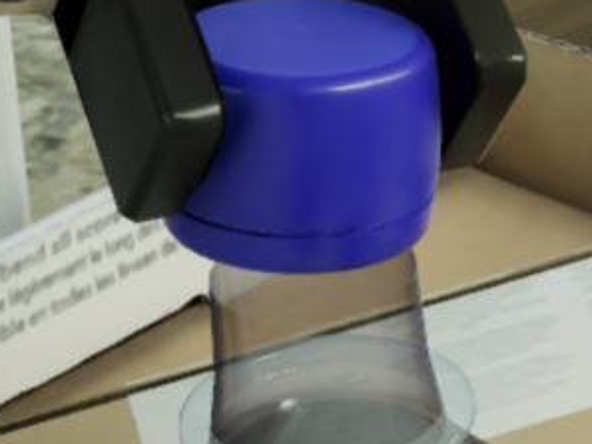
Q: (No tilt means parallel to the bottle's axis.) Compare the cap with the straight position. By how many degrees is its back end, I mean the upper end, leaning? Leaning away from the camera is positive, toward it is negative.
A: +5°
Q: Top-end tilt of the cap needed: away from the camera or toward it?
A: The top end needs tilting 5° toward the camera.
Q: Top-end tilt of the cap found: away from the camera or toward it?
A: The top end is tilted 5° away from the camera.
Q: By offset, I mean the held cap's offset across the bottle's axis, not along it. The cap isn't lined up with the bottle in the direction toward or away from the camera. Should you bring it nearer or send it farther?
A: Nearer
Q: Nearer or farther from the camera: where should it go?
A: nearer
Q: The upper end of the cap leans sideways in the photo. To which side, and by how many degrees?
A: Right, 6°
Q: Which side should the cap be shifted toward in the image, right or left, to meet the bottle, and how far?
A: Right, 1.1 mm
